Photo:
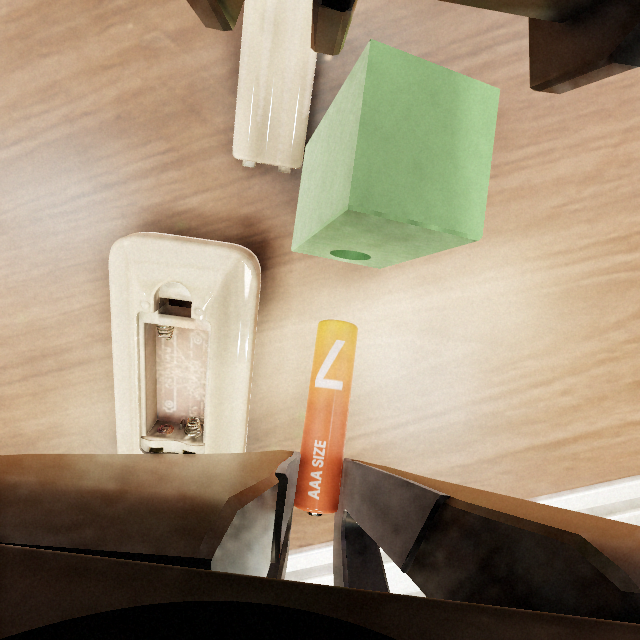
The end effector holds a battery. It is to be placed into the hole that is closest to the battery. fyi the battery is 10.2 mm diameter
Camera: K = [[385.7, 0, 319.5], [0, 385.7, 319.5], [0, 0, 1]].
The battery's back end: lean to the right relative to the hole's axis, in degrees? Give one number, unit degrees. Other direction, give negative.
0.5
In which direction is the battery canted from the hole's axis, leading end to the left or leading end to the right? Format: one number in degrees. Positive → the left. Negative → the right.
0.5
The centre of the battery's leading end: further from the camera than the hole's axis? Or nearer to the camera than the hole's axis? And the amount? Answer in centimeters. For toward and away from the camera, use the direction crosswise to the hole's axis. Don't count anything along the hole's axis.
0.3 cm nearer
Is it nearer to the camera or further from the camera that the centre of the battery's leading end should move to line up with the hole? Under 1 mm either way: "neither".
Further
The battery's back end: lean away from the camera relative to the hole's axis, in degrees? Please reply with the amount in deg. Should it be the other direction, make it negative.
-11.8
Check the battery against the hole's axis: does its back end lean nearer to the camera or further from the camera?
Nearer
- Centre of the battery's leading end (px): [338, 324]
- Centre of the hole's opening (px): [350, 255]
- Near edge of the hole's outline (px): [351, 250]
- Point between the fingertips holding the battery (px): [316, 487]
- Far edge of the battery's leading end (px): [337, 329]
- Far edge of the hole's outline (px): [349, 259]
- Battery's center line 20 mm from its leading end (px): [328, 405]
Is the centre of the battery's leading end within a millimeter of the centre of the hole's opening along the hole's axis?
No
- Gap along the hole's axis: 1.8 cm
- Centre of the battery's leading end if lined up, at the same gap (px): [340, 325]
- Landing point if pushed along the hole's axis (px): [347, 252]
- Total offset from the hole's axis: 0.3 cm
